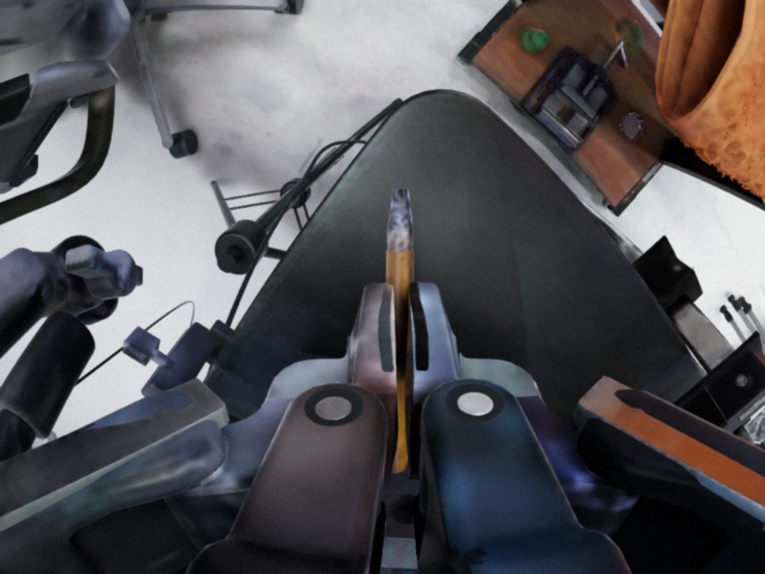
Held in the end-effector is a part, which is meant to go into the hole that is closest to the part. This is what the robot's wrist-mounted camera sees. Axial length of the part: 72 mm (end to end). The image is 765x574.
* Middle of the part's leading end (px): (395, 467)
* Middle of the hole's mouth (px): (405, 508)
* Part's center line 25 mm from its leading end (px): (397, 392)
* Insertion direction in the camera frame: [-0.12, 0.87, 0.48]
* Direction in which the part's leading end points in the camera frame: [0.00, 0.97, 0.26]
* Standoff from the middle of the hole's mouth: 9.3 mm
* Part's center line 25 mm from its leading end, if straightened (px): (411, 408)
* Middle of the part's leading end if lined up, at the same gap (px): (411, 493)
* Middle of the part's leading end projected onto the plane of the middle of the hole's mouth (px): (391, 484)
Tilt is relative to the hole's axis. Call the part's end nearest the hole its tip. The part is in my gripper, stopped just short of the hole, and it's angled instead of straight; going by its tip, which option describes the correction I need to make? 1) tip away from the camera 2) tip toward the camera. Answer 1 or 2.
1
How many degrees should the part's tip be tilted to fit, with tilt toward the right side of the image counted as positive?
-10°
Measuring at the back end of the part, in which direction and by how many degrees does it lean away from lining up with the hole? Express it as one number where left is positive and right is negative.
+10°
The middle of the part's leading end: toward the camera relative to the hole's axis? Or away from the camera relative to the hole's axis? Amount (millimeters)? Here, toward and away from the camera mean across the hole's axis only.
Away, 6.7 mm
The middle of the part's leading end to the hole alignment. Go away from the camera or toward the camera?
Toward
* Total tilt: 15 degrees
